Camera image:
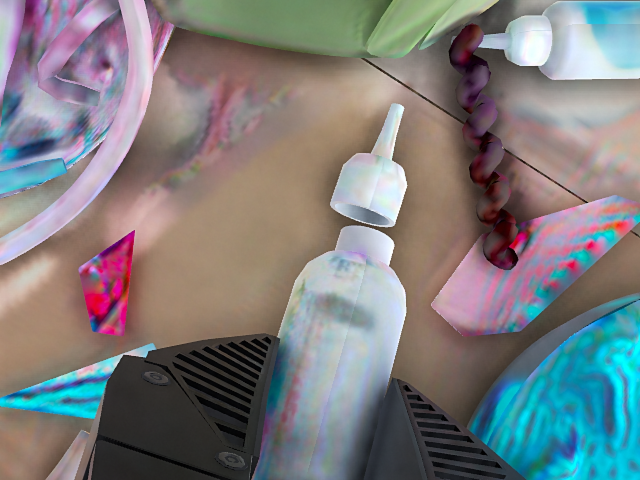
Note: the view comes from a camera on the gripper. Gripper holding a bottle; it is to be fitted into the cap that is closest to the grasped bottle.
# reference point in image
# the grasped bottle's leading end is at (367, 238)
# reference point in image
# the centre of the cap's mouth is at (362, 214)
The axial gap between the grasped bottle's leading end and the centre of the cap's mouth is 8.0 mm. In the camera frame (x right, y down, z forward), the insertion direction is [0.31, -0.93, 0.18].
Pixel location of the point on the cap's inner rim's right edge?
(389, 223)
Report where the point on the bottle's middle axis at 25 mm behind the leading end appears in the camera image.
(343, 321)
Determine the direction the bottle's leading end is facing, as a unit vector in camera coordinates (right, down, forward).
[0.28, -0.88, 0.38]
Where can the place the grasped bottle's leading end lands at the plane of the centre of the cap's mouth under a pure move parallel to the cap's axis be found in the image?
(375, 212)
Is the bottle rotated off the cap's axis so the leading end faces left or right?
left
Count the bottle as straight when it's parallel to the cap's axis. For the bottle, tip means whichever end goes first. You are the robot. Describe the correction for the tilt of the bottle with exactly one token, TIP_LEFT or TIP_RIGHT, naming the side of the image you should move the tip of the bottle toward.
TIP_RIGHT
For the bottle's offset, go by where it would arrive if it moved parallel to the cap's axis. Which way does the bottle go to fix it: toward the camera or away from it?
Away from the camera, 7.4 mm.
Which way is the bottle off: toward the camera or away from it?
Toward the camera, 7.4 mm.
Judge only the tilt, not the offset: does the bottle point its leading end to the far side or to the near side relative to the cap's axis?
far side
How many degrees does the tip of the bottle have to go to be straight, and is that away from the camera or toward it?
12°, toward the camera
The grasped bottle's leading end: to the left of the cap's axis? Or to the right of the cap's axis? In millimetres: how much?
right, 3.5 mm
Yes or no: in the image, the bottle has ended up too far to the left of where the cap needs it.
No
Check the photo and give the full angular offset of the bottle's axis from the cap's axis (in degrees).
12°
